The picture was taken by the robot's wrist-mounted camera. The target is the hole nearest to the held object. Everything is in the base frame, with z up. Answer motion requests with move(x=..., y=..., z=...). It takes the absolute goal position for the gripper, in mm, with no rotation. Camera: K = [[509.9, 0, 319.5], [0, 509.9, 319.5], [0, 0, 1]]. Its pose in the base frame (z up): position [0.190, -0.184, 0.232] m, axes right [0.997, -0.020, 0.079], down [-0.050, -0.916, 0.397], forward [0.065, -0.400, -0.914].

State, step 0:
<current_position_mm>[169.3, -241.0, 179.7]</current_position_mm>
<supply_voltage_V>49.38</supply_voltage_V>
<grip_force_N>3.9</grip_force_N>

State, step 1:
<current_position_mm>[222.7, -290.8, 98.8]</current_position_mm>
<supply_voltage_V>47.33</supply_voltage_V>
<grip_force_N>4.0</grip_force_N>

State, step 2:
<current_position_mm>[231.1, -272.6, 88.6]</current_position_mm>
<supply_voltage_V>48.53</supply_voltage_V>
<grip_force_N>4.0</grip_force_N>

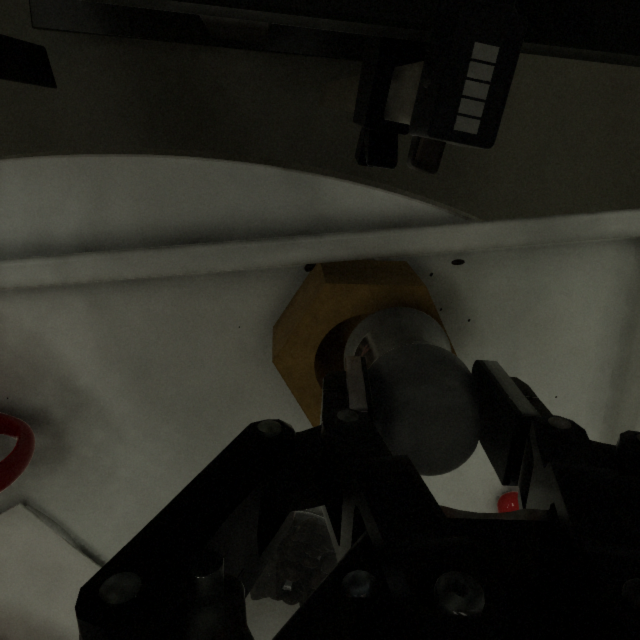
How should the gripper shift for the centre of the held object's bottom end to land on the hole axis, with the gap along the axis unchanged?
move(x=220.3, y=-277.7, z=88.6)
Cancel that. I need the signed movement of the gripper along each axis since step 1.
[8.4, 18.2, -10.2]
